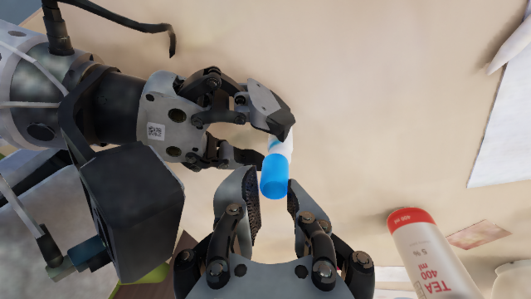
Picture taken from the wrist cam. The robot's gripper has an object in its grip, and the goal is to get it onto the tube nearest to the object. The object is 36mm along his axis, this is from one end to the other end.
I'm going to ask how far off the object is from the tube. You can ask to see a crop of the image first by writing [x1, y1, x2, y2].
[230, 130, 330, 230]
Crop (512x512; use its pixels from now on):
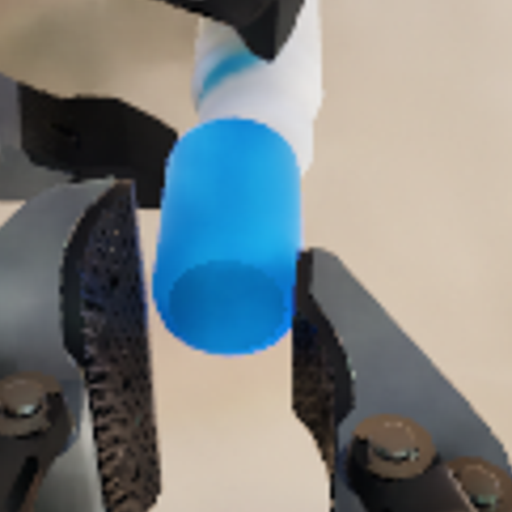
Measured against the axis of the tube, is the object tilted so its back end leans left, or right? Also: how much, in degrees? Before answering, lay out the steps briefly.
Leading end at (233, 173)
30 mm back along its center line: (228, 281)
If it were straight, that would be at (225, 299)
The difference has a component of 1.5 px right
At about 6.23 px/mm, that's 1.5 / 6.23 = 0.2 mm
Its back end leans asin(0.2 / 30) = 0° that way
Answer: 0°
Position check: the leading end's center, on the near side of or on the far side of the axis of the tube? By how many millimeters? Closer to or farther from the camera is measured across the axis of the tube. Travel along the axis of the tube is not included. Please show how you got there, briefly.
Leading end at (233, 173), tube at (253, 153)
Gap along the axis ≈ 2.8 mm
Pushed straight on, it lands at (234, 163)
Its miss has a component of 11.0 px to the far side
Scale that way ≈ 4.05 px/mm
Offset = 11.0 / 4.05 = 2.7 mm
Answer: Far side, 2.7 mm
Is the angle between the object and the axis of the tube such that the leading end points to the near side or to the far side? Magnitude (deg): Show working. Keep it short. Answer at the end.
Leading end at (233, 173)
30 mm back along its center line: (228, 281)
If it were straight, that would be at (225, 299)
The difference has a component of 17.5 px to the near side
At about 4.19 px/mm, that's 17.5 / 4.19 = 4.2 mm
Its back end leans asin(4.2 / 30) = 8° that way, so its leading end points to the far side
Answer: Far side, 8°
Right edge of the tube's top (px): (313, 156)
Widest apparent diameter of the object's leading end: 133 px
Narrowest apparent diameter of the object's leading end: 110 px
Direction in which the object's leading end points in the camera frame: [0.07, -0.50, 0.86]
